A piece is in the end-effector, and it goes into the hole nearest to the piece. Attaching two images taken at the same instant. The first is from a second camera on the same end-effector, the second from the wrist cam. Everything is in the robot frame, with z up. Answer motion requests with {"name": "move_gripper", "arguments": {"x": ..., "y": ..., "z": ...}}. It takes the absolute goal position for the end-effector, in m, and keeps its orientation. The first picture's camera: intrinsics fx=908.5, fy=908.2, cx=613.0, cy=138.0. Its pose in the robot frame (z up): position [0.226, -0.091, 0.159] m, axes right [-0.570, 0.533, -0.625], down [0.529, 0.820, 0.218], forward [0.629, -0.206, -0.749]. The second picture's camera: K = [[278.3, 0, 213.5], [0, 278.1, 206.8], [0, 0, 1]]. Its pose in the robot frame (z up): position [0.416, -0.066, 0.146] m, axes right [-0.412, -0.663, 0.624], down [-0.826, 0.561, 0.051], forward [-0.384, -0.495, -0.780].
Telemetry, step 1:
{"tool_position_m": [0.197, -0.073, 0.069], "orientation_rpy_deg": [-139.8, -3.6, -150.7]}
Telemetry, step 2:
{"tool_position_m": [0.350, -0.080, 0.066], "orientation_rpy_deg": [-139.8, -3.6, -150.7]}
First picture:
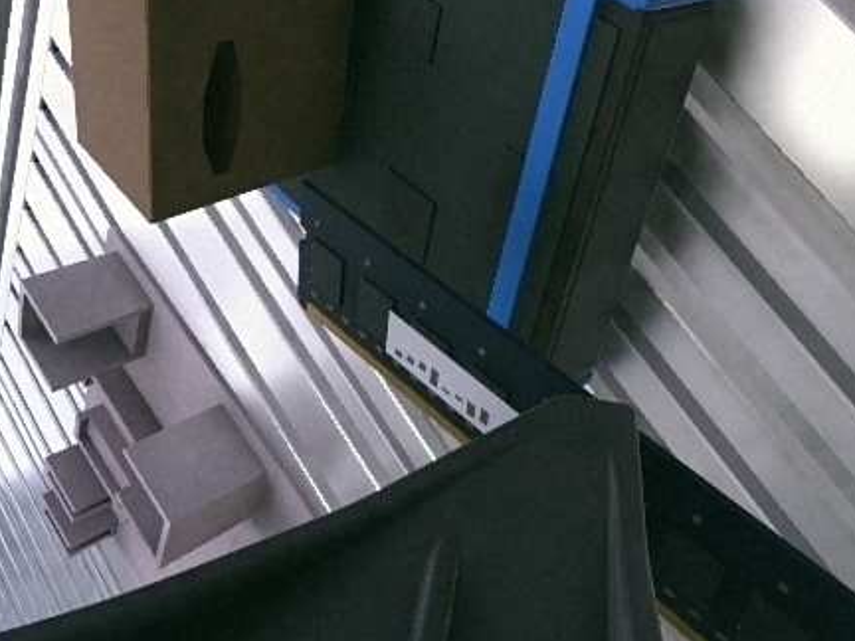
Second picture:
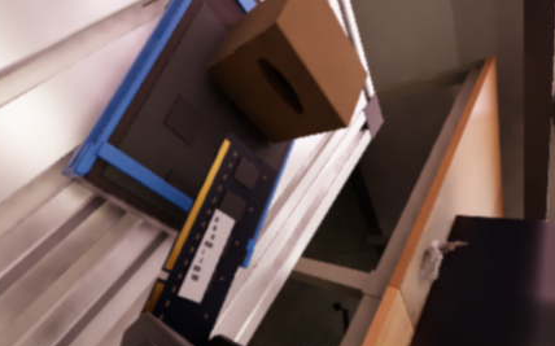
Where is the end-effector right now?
[0.350, -0.080, 0.066]

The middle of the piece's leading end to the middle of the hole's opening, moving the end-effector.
{"name": "move_gripper", "arguments": {"x": 0.364, "y": -0.120, "z": 0.059}}

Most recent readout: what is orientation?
[-139.8, -3.6, -150.7]
